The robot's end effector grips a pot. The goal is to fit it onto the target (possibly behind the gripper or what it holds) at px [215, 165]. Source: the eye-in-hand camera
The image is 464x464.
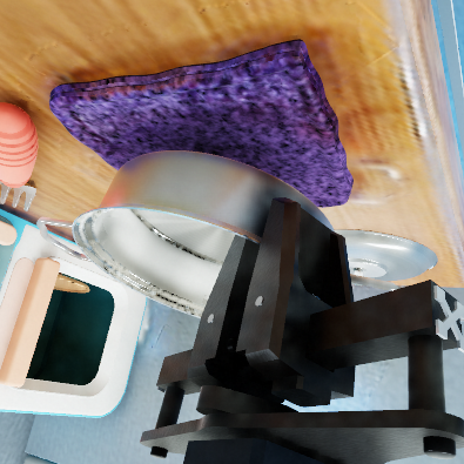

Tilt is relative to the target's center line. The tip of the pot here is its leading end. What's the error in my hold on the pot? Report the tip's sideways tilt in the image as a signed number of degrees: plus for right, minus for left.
8°
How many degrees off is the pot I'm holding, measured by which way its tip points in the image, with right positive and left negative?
8°
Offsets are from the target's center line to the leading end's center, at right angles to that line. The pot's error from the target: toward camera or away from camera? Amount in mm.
Toward camera, 10 mm.
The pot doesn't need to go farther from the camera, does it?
Yes, it does.
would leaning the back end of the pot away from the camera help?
yes
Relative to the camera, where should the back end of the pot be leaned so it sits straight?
Away from the camera
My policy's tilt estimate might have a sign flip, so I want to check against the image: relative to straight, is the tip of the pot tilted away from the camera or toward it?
The tip is tilted away from the camera.
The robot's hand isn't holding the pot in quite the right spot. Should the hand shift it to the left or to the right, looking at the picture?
It should shift it to the left.
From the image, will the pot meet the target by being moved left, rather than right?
Yes
